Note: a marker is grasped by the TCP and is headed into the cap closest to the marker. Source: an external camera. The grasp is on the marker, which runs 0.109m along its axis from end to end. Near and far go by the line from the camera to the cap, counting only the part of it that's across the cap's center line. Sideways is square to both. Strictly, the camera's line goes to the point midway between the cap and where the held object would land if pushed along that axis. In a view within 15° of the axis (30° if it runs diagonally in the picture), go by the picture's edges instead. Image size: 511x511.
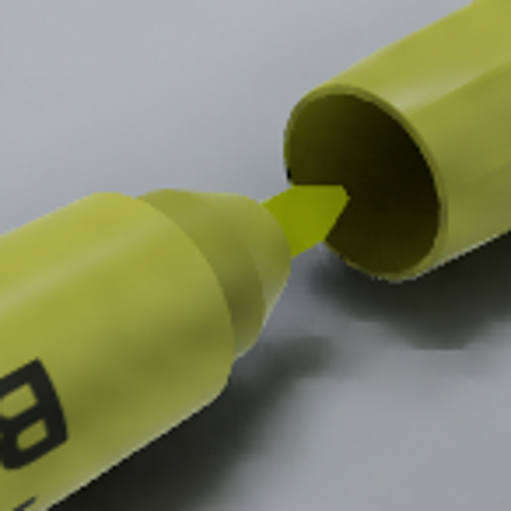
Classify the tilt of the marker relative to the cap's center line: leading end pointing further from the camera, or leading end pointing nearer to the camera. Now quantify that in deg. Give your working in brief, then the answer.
Leading end at (330, 199)
20 mm back along its center line: (91, 331)
If it were straight, that would be at (87, 333)
The difference has a component of 4.2 px nearer to the camera
At about 9.28 px/mm, that's 4.2 / 9.28 = 0.5 mm
Its rear end leans asin(0.5 / 20) = 1° that way, so its leading end points further from the camera
Final answer: further, 1°
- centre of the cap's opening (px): (362, 184)
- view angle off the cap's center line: 52°
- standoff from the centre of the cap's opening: 2.6 mm
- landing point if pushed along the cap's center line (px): (357, 185)
